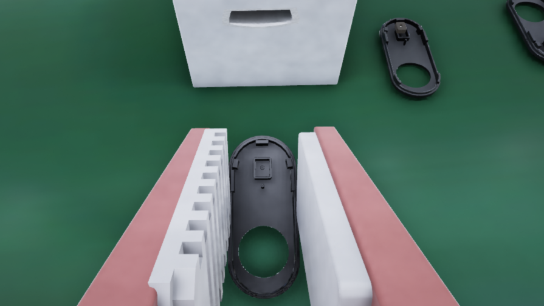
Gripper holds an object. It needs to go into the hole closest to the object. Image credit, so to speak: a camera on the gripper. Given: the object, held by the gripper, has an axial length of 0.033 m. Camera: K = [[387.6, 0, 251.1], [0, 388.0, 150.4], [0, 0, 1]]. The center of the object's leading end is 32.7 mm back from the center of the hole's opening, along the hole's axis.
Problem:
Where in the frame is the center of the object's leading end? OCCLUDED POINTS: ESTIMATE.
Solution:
(262, 135)

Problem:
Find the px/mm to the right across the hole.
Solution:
4.0

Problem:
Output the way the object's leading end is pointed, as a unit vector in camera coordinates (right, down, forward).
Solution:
[-0.01, -0.97, 0.23]

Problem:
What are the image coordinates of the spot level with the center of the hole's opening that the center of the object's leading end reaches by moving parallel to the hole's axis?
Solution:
(260, 29)

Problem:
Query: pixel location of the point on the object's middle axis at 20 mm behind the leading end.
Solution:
(263, 231)

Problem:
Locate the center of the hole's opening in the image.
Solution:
(260, 18)

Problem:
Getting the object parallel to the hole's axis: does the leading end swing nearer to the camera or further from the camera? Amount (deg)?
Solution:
Further, 18°

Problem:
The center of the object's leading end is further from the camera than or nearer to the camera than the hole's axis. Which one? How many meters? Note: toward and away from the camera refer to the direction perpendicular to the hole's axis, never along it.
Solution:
Further, 0.0033 m

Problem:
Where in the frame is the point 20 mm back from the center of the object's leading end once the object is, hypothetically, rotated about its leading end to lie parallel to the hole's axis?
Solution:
(263, 225)

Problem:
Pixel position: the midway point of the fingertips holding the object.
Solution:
(262, 174)

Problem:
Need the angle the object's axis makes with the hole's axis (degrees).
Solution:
18°
